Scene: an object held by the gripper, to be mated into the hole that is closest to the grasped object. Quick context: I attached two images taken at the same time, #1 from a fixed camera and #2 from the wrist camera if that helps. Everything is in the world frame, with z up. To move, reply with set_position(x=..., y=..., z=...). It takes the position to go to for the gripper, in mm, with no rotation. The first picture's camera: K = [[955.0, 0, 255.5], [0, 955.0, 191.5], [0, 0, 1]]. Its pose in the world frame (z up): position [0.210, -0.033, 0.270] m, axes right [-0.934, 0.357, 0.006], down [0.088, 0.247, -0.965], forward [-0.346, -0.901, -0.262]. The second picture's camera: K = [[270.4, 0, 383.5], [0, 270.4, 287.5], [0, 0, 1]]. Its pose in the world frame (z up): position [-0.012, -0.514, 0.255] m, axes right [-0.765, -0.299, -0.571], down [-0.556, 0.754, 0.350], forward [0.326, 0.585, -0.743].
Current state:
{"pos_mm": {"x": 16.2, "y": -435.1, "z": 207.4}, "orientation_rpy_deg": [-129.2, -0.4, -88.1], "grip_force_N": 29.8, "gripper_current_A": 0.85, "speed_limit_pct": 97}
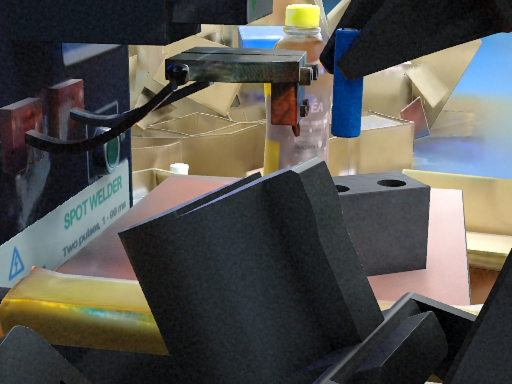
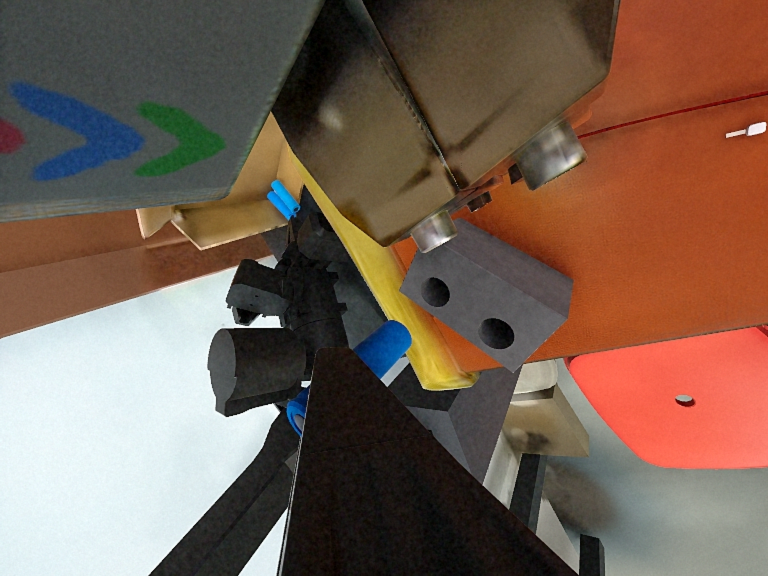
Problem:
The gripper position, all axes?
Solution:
{"x": 16.2, "y": -435.1, "z": 207.4}

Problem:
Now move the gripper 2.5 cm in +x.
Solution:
set_position(x=41.2, y=-435.1, z=207.4)
